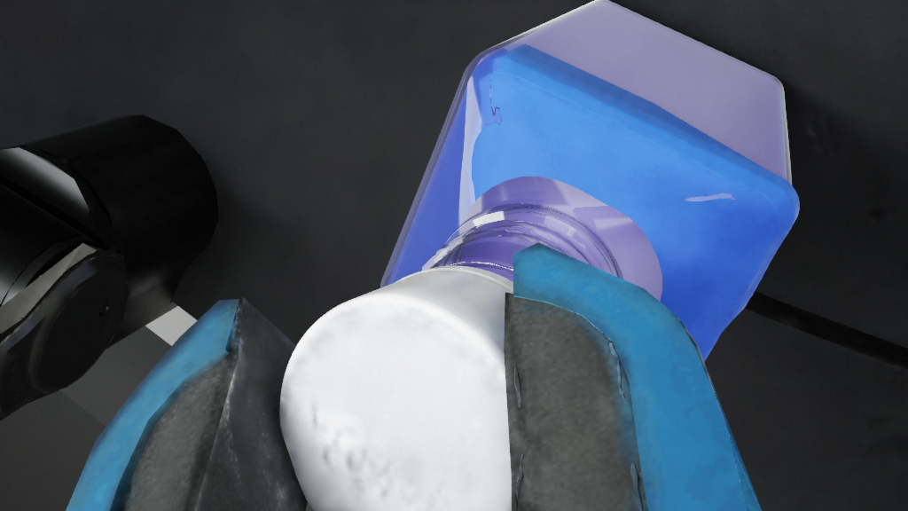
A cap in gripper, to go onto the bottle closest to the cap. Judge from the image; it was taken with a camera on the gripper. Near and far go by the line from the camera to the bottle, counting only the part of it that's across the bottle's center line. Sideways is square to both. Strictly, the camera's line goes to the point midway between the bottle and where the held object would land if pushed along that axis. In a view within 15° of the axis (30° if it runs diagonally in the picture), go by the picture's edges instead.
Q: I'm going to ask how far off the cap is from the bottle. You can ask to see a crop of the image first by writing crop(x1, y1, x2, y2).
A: crop(280, 110, 680, 510)
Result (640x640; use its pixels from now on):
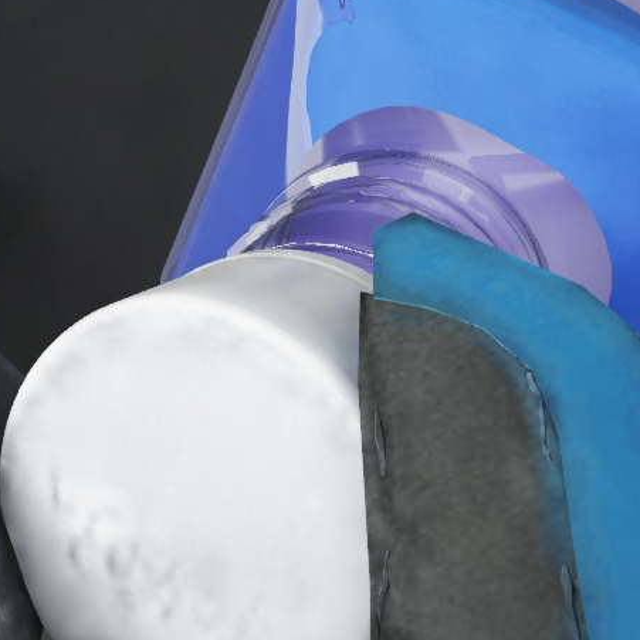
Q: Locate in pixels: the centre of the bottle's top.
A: (329, 383)
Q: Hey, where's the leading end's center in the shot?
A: (290, 448)
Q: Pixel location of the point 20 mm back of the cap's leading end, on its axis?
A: (198, 508)
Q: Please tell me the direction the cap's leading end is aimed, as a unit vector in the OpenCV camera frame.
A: [0.41, -0.12, 0.90]
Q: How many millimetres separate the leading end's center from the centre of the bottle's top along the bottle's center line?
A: 10.0 mm
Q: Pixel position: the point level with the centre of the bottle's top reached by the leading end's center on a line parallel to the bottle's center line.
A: (320, 403)
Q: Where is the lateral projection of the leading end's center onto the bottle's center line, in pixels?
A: (300, 427)
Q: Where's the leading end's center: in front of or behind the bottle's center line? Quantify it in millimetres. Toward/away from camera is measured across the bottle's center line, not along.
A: behind, 2.8 mm
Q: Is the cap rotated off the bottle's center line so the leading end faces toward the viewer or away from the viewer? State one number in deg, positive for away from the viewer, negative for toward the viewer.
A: 8
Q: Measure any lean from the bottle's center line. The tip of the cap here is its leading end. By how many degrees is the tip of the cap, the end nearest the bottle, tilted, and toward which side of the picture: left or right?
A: 11° to the right
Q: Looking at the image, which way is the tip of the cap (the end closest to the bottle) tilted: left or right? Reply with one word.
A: right
